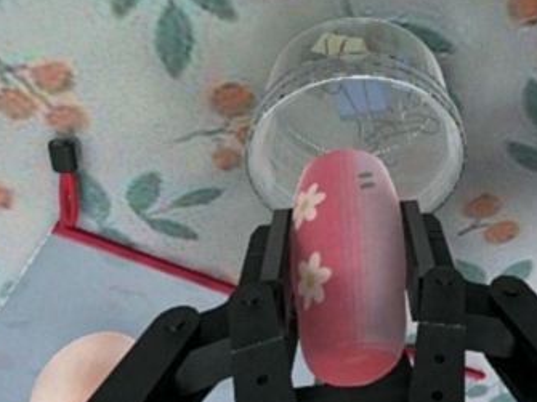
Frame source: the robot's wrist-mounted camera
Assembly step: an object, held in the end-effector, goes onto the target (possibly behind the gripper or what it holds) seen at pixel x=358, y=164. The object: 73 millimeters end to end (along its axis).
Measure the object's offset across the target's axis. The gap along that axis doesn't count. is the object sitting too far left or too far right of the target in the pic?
too far left
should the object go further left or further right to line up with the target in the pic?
further right
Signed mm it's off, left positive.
5.8 mm
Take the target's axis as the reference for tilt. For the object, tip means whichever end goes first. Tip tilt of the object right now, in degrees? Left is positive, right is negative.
+4°
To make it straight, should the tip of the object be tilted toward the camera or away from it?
The tip should be tilted 11° away from the camera.
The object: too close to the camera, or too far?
Too close
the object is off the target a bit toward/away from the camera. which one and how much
toward, 5.6 mm
